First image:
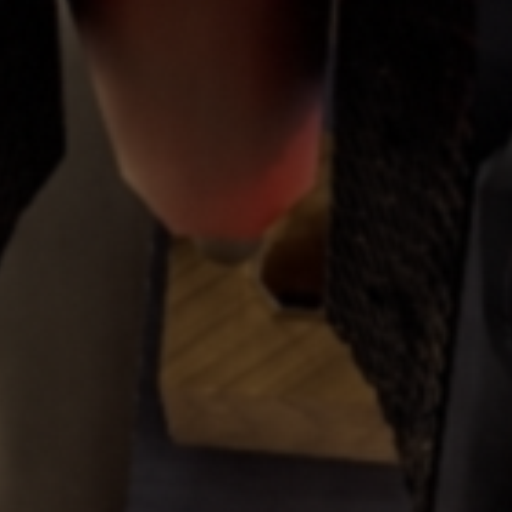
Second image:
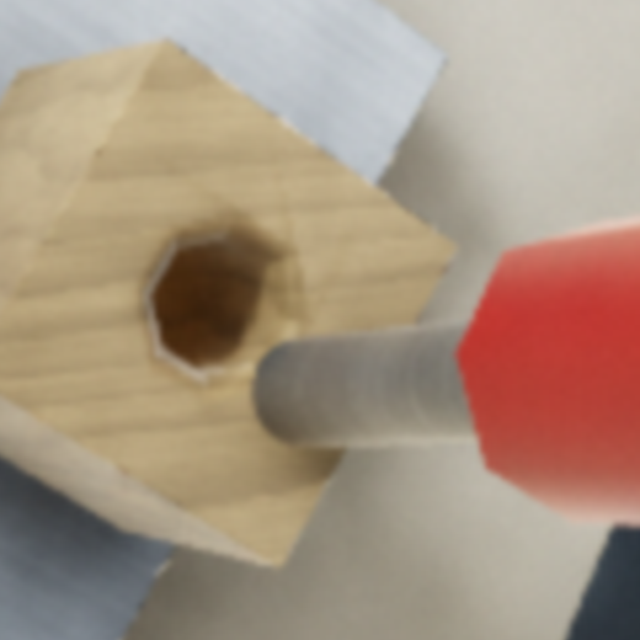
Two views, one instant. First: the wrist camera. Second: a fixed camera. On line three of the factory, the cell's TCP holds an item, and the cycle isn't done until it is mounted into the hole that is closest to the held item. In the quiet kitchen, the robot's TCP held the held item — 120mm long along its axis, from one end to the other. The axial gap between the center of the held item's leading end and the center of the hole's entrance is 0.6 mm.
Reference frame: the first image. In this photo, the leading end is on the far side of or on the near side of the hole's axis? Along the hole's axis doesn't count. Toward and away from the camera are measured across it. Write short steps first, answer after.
The first image: leading end at (228, 228), hole at (302, 259)
The second image: leading end at (297, 393), hole at (224, 306)
Let g be the gap along the axis, d the offset away from the first image's camera, and s the offset to the right in the first image
s ≈ -8.3 mm
In the first image it looks 2.7 mm out along the axis: 0.26 g + 0.96 d + 0.07 s = 2.7
In the second image it looks 5.8 mm out along the axis: 0.39 g - 0.4 d - 0.83 s = 5.8
Solving: g = 0.6 mm, d = 3.3 mm
Answer: far side
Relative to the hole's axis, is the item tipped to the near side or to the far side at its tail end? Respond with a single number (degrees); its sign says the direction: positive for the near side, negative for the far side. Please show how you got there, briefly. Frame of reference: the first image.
If it were straight, the item would be seen about 16° from end-on
It's seen about 11° from end-on
Its tail end leans 16 - 11 = 5° to the near side, so its leading end points to the far side
Answer: 5
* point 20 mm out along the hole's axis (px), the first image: (304, 207)
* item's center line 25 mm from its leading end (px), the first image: (223, 178)
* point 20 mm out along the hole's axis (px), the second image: (337, 309)
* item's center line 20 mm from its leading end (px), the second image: (423, 384)
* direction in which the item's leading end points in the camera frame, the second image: [-0.50, 0.04, 0.87]
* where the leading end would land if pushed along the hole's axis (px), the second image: (294, 392)
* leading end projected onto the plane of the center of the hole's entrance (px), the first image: (228, 230)
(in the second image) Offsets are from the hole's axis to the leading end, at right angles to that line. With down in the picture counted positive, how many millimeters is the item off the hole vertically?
6.3 mm
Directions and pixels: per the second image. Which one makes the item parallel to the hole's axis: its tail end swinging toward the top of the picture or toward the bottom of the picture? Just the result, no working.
down
